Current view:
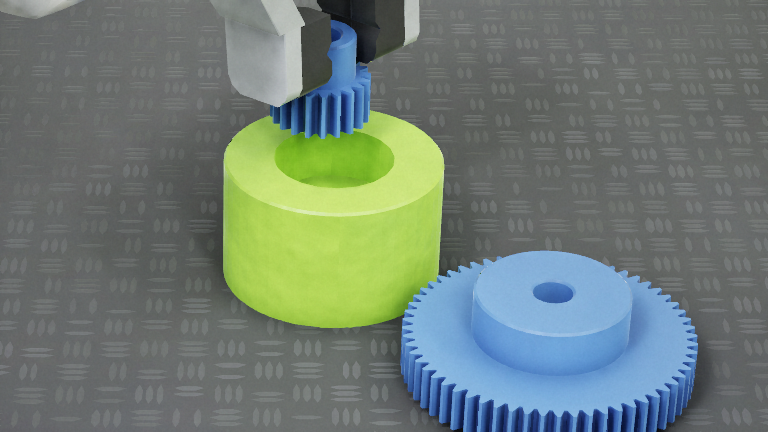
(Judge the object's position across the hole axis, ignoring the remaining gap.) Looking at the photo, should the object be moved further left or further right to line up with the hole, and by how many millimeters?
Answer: Further right, 3.5 mm
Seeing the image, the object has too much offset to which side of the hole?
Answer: The left
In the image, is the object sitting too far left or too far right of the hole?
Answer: Left
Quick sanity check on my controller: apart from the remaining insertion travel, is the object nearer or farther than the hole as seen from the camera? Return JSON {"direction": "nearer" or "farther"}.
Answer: {"direction": "farther"}
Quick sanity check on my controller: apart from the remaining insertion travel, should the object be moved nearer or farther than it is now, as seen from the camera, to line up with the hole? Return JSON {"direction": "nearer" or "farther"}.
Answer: {"direction": "nearer"}
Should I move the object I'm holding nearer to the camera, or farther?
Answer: I should move it nearer.
